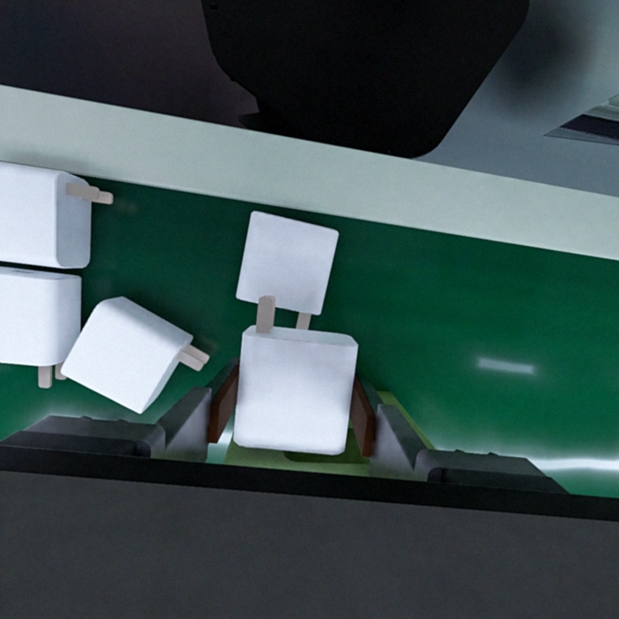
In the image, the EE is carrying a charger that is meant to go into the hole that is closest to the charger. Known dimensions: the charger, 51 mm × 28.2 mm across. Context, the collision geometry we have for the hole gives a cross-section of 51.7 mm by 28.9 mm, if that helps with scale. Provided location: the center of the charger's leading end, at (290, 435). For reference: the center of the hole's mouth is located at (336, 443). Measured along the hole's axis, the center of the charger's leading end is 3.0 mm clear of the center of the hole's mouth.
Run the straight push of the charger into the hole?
Not yet. Tilt the charger's rear end 3 degrees towards the camera, pivoting on its leading end. Turn it 3 degrees counterclockwise, as seen from its rear end. Shift the charger 22.7 mm right and 2.3 mm away from the camera. Then guide it straight in.
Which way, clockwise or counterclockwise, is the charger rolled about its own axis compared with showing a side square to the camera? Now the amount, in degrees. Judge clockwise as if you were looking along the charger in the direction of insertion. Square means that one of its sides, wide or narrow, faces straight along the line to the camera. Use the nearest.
Counterclockwise, 1 degree
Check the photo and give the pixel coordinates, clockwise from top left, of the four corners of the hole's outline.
(283, 425), (379, 429), (399, 465), (282, 461)
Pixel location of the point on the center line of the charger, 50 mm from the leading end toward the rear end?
(301, 333)
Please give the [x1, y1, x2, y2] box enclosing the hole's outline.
[282, 425, 399, 465]
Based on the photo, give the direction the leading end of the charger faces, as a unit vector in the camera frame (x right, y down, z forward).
[-0.11, 0.99, 0.09]
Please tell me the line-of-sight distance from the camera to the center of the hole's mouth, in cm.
15.7 cm
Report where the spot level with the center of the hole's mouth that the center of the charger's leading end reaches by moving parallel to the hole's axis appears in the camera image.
(289, 441)
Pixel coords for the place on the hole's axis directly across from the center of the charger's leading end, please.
(337, 437)
